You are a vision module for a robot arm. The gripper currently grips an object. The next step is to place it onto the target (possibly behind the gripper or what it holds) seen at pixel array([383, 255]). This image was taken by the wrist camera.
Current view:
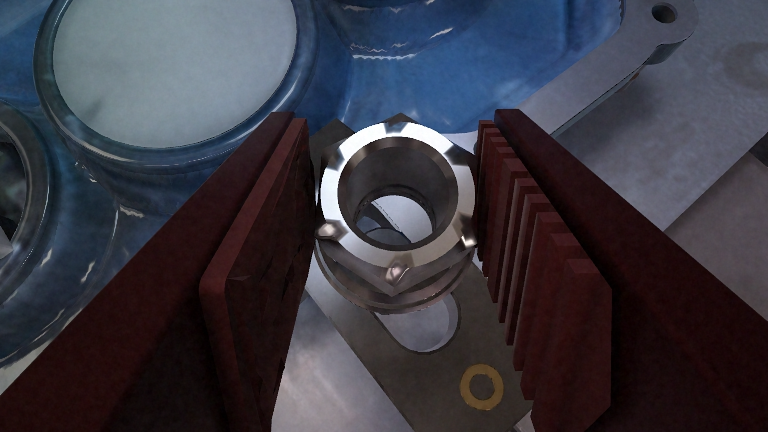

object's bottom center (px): [393, 231]
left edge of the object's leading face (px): [312, 231]
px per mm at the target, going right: 4.5
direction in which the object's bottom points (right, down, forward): [0.00, 0.27, 0.96]
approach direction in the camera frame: [0.01, 0.28, 0.96]
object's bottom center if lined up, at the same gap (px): [382, 243]
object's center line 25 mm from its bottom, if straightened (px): [395, 189]
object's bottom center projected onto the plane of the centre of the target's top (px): [393, 245]
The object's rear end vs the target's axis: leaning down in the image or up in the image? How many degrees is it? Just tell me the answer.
down, 1°
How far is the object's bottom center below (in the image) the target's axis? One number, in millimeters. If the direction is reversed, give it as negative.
-2.3
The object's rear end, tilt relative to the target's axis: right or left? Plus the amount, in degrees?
right, 1°
